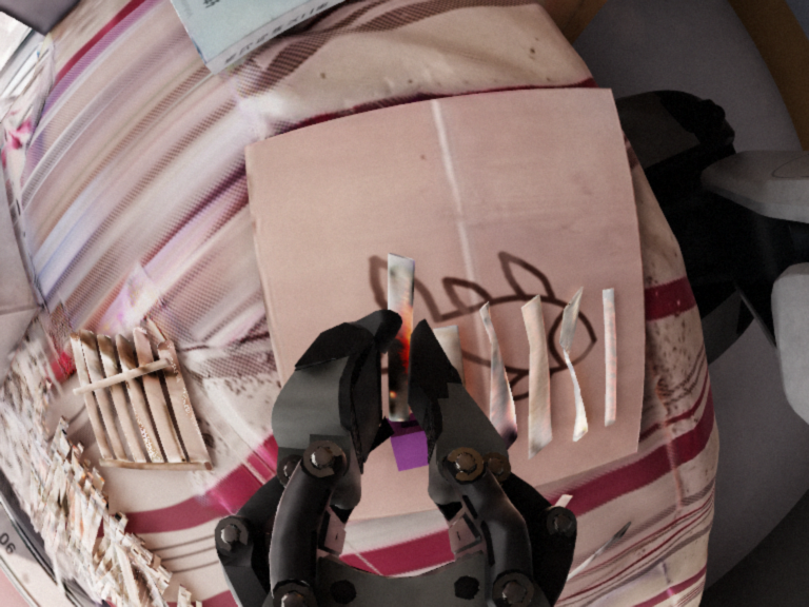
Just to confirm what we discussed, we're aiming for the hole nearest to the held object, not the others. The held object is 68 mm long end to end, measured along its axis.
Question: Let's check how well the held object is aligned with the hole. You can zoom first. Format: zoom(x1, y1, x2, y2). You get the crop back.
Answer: zoom(350, 350, 460, 460)
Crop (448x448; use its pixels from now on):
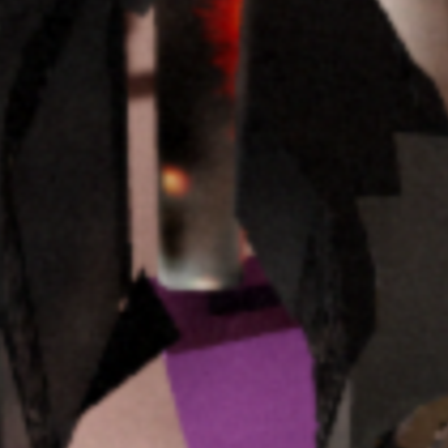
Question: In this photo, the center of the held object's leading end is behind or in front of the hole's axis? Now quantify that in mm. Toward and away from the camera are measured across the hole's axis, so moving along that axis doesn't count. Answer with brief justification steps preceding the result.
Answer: Leading end at (201, 284), hole at (246, 299)
Gap along the axis ≈ 1.8 mm
Pushed straight in, it lands at (204, 296)
Its miss has a component of 11.2 px away from the viewer
Scale that way ≈ 7.14 px/mm
Offset = 11.2 / 7.14 = 1.6 mm
Answer: Behind, 1.6 mm
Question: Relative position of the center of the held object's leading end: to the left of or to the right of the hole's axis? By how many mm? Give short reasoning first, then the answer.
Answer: Leading end at (201, 284), hole at (246, 299)
Gap along the axis ≈ 1.8 mm
Pushed straight in, it lands at (204, 296)
Its miss has a component of 41.0 px to the left
Scale that way ≈ 10.0 px/mm
Offset = 41.0 / 10.0 = 4.1 mm
Answer: Left, 4.1 mm
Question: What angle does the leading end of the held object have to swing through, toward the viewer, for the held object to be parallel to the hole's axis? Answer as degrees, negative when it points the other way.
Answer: -4
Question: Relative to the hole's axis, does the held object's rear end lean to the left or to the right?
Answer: Right
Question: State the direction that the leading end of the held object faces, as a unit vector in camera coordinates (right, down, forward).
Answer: [-0.02, 0.92, 0.38]
